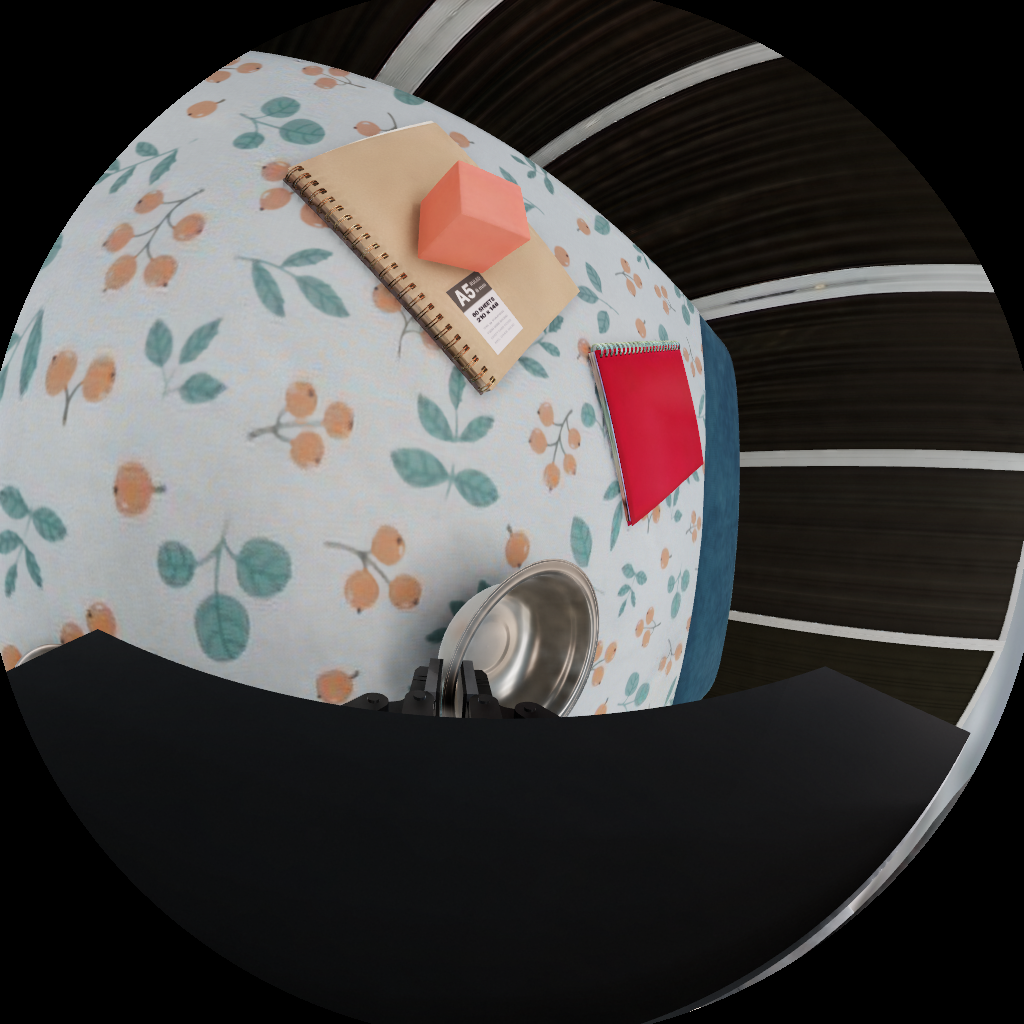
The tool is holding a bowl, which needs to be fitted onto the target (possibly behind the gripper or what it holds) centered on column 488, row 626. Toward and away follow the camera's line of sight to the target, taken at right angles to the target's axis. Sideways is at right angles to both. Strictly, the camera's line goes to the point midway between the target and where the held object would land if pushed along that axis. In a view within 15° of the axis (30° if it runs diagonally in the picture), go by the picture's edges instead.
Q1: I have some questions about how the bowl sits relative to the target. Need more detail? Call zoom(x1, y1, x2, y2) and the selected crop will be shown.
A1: zoom(270, 330, 710, 770)
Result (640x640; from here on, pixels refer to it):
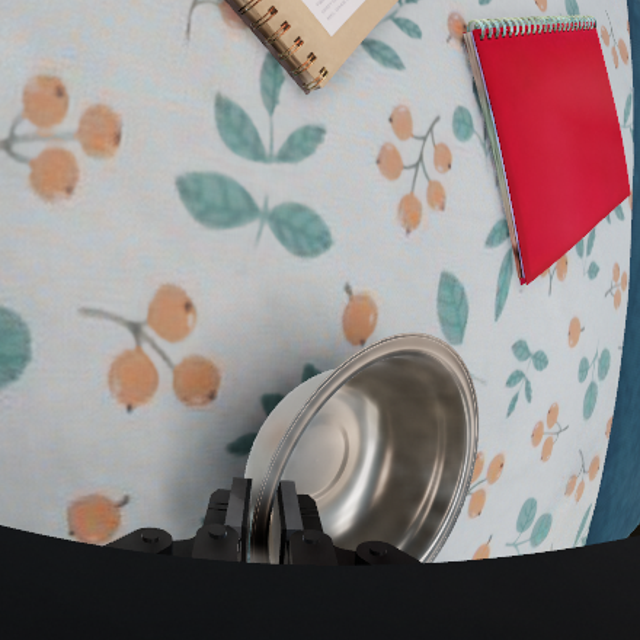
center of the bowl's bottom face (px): (313, 459)
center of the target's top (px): (317, 430)
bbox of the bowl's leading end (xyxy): [249, 384, 367, 529]
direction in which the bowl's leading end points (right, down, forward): [-0.71, -0.08, 0.70]
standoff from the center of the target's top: 6.5 mm
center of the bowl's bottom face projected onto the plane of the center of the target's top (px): (305, 455)
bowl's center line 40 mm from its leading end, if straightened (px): (373, 489)
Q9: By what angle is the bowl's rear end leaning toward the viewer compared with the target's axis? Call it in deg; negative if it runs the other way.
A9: -6
